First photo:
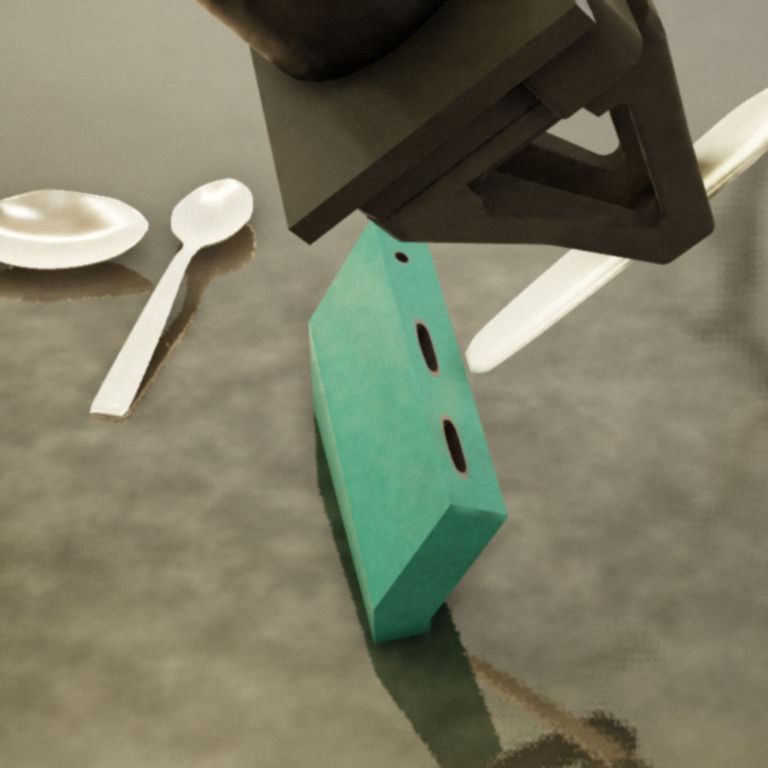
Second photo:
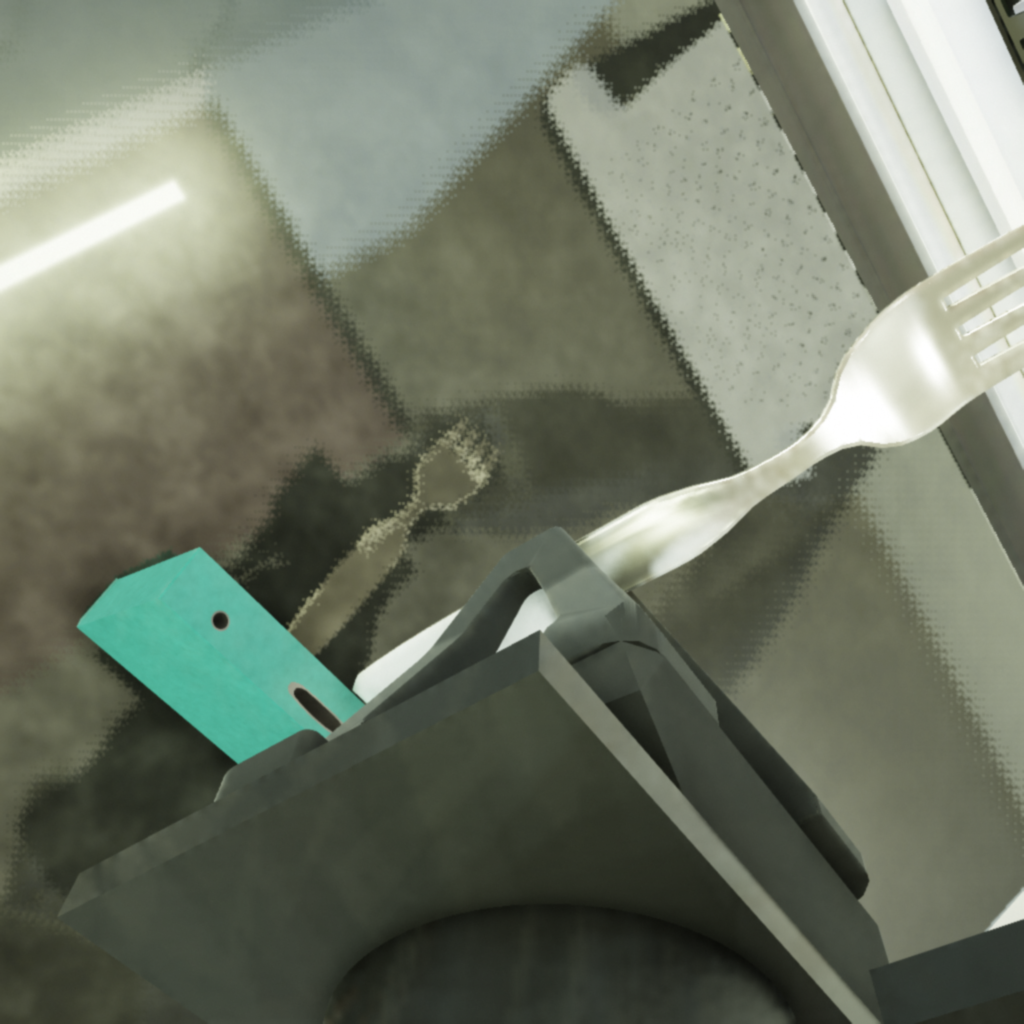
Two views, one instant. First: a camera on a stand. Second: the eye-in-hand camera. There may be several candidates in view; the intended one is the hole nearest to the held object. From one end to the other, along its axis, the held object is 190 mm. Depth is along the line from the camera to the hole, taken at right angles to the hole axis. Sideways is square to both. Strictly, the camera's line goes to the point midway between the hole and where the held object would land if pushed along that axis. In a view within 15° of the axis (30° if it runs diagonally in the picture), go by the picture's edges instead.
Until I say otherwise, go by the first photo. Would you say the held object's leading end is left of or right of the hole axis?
Right
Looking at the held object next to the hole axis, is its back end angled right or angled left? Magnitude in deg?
Right, 16°
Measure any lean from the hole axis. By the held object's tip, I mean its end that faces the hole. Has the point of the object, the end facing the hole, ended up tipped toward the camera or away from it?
Toward the camera
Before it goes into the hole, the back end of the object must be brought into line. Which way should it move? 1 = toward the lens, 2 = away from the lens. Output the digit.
1
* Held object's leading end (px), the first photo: x=468, y=363
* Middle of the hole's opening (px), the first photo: x=426, y=347
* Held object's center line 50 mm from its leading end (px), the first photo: x=634, y=231
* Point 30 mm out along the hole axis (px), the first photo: x=487, y=255
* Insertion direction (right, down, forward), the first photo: [-0.44, 0.67, 0.60]
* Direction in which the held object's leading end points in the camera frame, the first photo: [-0.72, 0.58, 0.37]
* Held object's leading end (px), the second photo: x=361, y=698
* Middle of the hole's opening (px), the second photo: x=318, y=711
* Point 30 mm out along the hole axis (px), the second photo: x=408, y=697
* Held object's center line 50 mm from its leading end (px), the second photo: x=535, y=599
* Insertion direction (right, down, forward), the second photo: [-0.73, 0.23, 0.64]
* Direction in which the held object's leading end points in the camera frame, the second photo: [-0.79, 0.48, 0.38]
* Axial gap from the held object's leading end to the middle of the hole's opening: 2.9 mm
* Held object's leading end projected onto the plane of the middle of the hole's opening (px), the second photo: x=353, y=699
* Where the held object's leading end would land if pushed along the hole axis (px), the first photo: x=462, y=372
